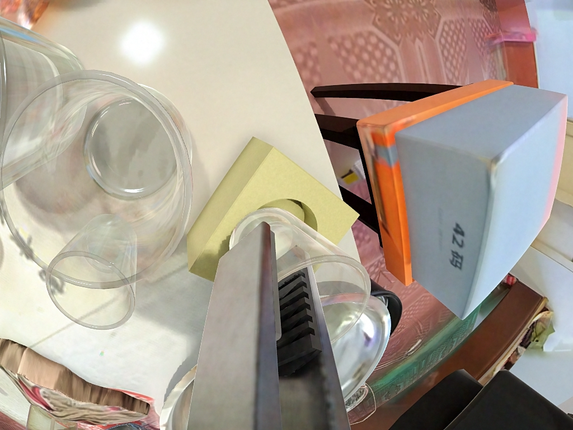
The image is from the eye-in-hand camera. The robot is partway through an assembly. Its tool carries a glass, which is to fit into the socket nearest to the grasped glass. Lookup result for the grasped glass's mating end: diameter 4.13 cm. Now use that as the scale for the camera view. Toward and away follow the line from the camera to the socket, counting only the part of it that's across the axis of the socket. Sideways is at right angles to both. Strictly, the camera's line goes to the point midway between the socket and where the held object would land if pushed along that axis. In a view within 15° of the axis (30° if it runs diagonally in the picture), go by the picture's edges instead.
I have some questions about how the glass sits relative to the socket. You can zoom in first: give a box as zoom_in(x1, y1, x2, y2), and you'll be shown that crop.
zoom_in(130, 160, 340, 370)
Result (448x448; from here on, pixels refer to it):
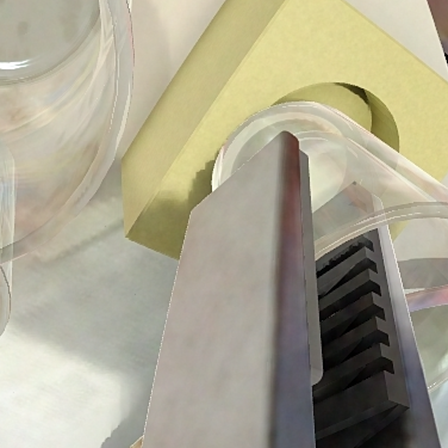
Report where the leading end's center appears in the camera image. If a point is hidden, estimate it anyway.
(290, 173)
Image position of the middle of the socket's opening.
(321, 163)
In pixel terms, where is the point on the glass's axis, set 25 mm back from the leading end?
(326, 233)
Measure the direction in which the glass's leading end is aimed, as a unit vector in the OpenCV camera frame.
[-0.35, -0.39, 0.85]
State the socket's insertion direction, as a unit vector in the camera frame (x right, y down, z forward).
[-0.35, -0.39, 0.85]
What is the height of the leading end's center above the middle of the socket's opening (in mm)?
3 mm
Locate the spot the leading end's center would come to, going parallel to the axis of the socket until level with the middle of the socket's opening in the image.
(286, 166)
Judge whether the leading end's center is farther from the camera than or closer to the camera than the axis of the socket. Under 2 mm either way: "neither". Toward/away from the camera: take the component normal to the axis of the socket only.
Closer
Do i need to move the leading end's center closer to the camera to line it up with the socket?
No
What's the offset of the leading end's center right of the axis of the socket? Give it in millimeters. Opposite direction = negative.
-8
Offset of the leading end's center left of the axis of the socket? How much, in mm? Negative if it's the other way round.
8
